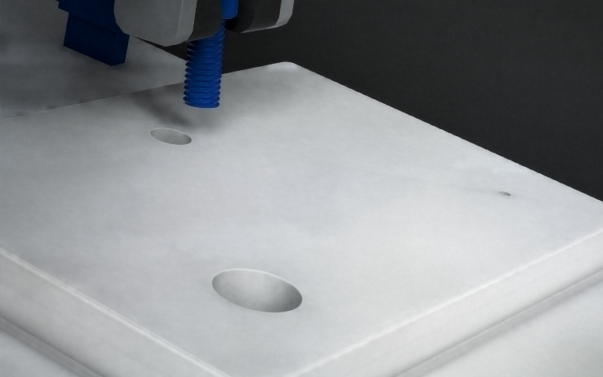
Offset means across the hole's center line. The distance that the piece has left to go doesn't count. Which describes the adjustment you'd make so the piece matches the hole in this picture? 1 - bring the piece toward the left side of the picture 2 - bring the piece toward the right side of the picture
1
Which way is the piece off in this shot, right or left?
It's off to the right.
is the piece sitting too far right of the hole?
yes
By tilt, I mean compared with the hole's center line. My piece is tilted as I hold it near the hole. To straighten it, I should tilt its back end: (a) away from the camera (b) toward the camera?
b
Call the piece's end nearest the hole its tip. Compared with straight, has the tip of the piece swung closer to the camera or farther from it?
closer
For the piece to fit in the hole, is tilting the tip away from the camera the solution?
Yes
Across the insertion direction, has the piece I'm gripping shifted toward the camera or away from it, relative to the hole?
It has shifted away from the camera.
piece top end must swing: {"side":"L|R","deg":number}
{"side":"R","deg":7}
